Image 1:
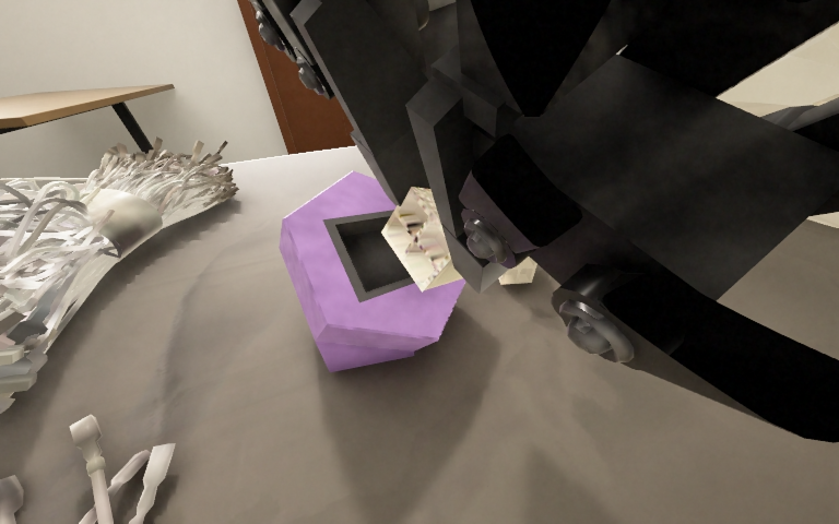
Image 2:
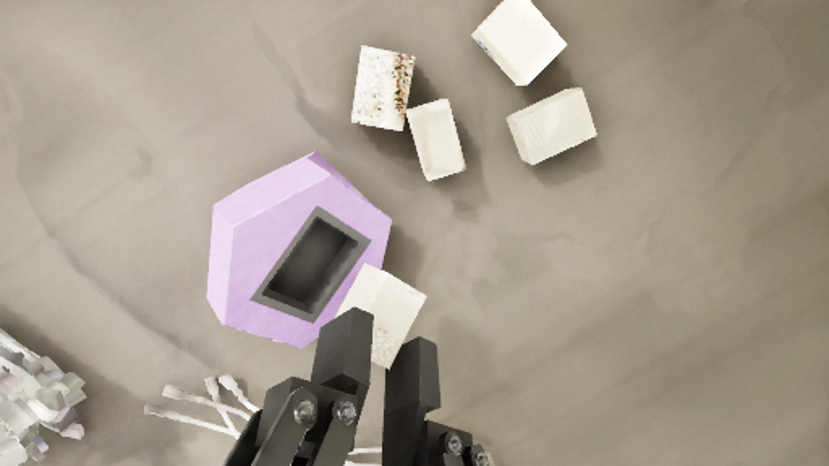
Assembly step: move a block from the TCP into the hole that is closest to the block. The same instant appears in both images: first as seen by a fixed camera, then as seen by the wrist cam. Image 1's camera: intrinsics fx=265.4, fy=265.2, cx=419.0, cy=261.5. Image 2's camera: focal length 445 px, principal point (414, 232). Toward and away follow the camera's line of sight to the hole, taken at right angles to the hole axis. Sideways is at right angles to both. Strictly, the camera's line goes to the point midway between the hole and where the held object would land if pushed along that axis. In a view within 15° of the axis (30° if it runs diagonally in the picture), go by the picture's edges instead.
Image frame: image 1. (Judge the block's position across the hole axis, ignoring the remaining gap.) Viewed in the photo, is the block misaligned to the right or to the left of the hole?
Right

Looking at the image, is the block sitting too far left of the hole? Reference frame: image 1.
No

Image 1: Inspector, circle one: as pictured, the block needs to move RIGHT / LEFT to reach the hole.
Left

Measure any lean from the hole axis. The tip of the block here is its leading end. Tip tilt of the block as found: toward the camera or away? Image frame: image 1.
As found, the tip is tilted 15° toward the camera.

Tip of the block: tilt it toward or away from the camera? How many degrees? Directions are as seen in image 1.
Away, 15°

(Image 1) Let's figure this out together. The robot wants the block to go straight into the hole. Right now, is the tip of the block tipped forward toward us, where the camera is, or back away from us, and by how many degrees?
Forward toward us, 15 degrees.

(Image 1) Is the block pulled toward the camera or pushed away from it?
pulled
